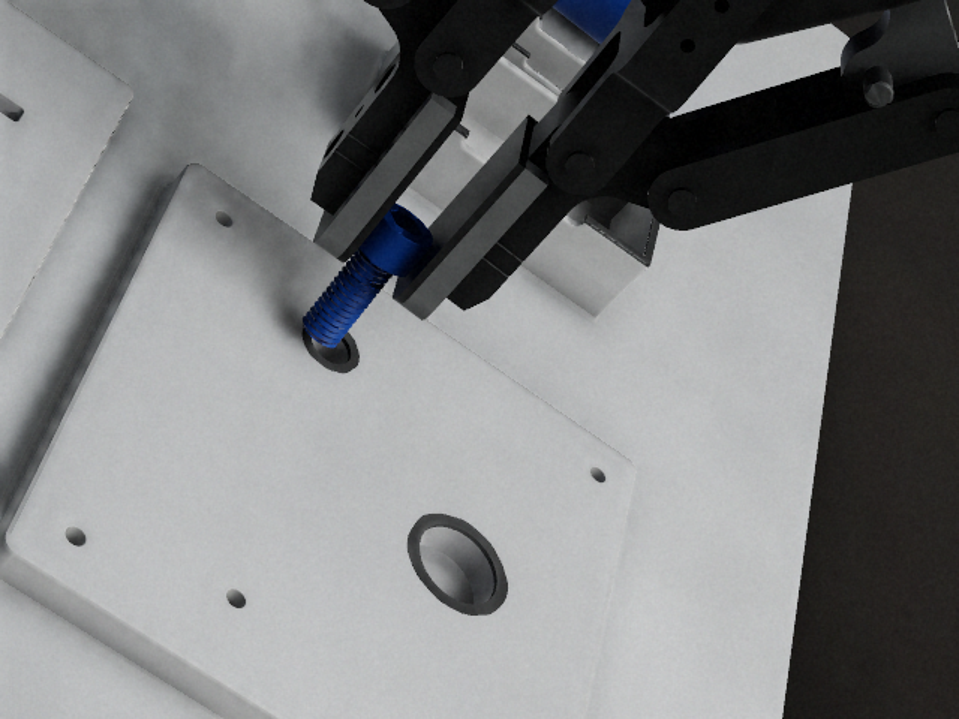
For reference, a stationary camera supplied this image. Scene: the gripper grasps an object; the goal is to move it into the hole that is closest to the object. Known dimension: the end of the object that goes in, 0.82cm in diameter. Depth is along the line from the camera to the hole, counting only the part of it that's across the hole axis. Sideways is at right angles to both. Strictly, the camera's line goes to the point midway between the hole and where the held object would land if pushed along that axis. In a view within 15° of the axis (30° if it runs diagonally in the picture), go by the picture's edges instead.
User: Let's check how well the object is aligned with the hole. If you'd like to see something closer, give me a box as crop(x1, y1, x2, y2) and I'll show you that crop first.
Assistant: crop(240, 200, 450, 410)
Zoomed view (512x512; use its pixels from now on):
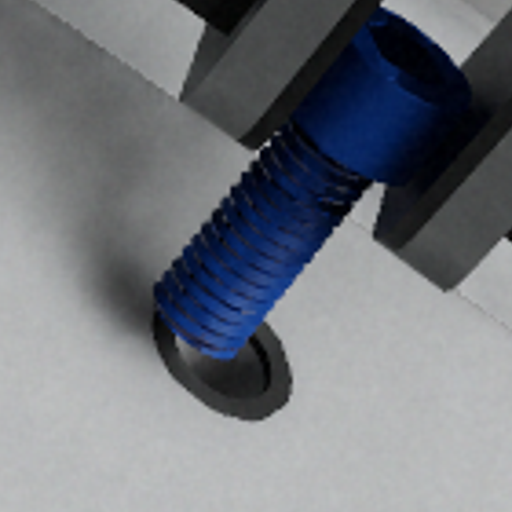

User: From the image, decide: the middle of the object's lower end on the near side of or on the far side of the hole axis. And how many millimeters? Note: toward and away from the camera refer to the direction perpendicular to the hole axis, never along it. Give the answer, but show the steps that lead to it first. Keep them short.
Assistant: Leading end at [192, 322], hole at [223, 352]
Gap along the axis ≈ 4.2 mm
Pushed straight in, it lands at [163, 354]
Its miss has a component of 42.3 px to the near side
Scale that way ≈ 8.13 px/mm
Offset = 42.3 / 8.13 = 5.2 mm
Final answer: Near side, 5.2 mm

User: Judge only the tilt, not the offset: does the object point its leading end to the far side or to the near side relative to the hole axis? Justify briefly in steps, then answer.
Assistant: Leading end at [192, 322]
20 mm back along its center line: [345, 131]
If it were straight, that would be at [336, 168]
The difference has a component of 41.4 px to the far side
At about 7.94 px/mm, that's 41.4 / 7.94 = 5.2 mm
Its back end leans asin(5.2 / 20) = 15° that way, so its leading end points to the near side
Final answer: Near side

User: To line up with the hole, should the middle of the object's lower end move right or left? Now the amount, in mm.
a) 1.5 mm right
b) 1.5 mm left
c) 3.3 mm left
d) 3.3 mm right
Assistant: d

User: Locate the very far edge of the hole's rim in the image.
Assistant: [247, 326]

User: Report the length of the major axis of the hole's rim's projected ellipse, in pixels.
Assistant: 114 px

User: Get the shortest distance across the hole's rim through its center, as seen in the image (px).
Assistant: 70 px

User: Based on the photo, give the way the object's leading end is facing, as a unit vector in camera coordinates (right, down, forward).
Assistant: [-0.60, 0.72, 0.36]

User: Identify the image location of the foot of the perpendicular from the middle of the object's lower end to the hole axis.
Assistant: [253, 321]
